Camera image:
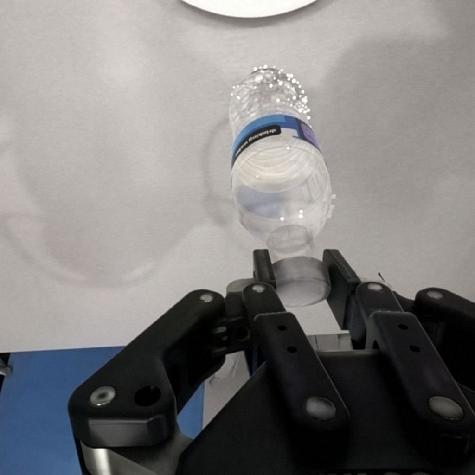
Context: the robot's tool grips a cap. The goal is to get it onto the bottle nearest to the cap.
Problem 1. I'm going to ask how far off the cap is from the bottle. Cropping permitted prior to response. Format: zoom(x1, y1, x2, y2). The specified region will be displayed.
zoom(250, 200, 350, 300)
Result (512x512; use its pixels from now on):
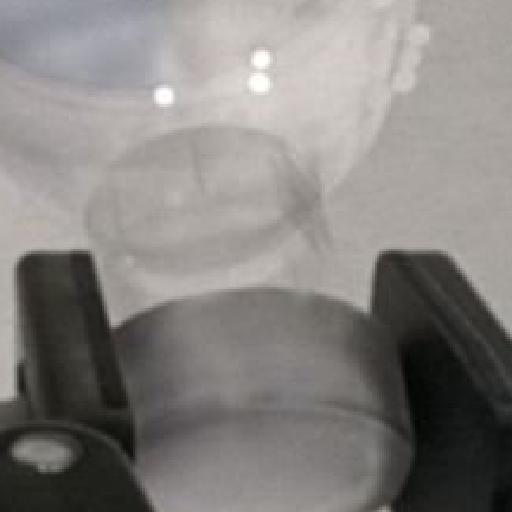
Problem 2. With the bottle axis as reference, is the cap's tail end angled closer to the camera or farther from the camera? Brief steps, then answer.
If it were straight, the cap would be seen about 50° from end-on
It's seen about 61° from end-on
Its tail end leans 61 - 50 = 11° farther from the camera, so its leading end points closer to the camera
Final answer: Farther
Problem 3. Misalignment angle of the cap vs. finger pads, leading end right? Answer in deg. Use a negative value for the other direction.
0
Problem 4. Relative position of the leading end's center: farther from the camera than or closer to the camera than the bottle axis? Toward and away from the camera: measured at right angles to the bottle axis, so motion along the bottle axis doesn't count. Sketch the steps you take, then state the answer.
Leading end at (234, 367), bottle at (214, 275)
Gap along the axis ≈ 16.1 mm
Pushed straight on, it lands at (212, 244)
Its miss has a component of 30.8 px closer to the camera
Scale that way ≈ 6.88 px/mm
Offset = 30.8 / 6.88 = 4.5 mm
Final answer: Closer
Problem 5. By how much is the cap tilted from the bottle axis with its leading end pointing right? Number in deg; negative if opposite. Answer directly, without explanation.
2
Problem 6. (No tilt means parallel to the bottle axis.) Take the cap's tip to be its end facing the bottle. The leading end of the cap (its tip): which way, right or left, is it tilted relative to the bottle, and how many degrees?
Right, 2°
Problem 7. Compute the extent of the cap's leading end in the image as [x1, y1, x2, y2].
[76, 281, 397, 442]
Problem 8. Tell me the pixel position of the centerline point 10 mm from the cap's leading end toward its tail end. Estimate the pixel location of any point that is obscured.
(247, 464)
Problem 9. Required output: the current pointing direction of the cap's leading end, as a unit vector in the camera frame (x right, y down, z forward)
[-0.02, -0.81, 0.58]
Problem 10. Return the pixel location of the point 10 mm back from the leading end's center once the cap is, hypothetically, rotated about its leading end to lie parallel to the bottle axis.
(250, 453)
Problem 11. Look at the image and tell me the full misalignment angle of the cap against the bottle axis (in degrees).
11
